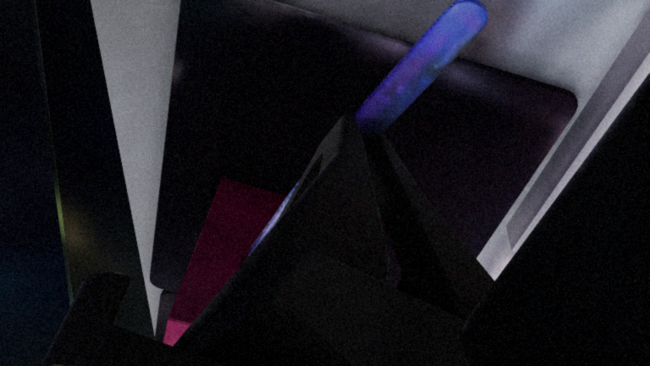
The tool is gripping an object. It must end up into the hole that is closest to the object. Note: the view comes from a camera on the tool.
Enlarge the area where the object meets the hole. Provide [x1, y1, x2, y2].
[200, 190, 300, 290]
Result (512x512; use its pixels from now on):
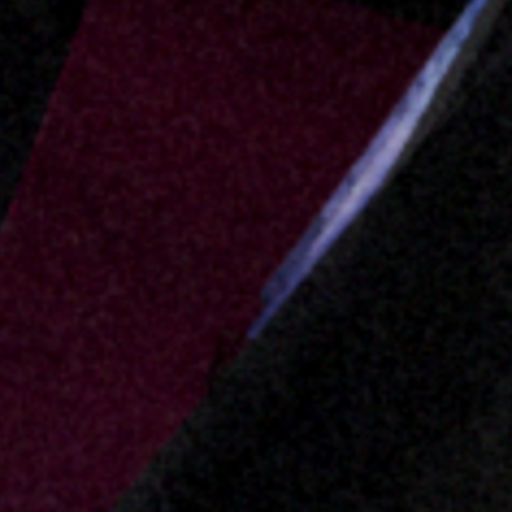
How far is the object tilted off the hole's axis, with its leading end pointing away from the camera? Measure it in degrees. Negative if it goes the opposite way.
10
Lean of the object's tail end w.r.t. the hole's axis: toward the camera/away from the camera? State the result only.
toward
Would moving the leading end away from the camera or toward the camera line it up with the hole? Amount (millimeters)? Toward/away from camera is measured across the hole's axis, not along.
toward, 3.3 mm
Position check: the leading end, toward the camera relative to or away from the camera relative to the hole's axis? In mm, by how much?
away, 3.3 mm
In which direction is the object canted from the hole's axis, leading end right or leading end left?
left
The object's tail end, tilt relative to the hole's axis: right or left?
right
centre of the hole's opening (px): (249, 367)
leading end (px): (257, 314)
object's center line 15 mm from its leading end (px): (339, 227)
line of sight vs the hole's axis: 41°
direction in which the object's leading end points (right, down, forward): [-0.49, 0.51, 0.71]
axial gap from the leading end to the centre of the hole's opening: 2.4 mm
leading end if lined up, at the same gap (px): (255, 348)
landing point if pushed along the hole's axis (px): (251, 334)
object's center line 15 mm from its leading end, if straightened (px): (299, 183)
